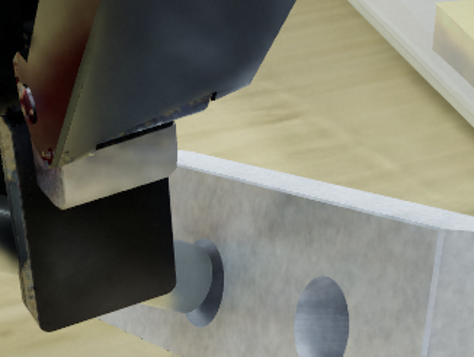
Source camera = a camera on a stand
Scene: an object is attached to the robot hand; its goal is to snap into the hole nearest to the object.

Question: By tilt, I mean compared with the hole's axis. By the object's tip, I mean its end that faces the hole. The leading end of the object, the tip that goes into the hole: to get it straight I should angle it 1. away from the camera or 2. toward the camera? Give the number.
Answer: 2
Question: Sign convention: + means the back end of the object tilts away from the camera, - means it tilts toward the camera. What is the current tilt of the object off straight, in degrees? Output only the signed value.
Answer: -8
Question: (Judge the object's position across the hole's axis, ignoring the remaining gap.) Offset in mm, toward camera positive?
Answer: 0.7 mm
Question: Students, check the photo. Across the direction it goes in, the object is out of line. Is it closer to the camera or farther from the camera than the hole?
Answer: Closer
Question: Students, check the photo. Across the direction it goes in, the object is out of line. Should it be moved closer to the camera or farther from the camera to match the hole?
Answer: Farther
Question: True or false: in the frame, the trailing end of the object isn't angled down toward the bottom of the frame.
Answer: True
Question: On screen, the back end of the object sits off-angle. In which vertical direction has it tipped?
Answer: Up
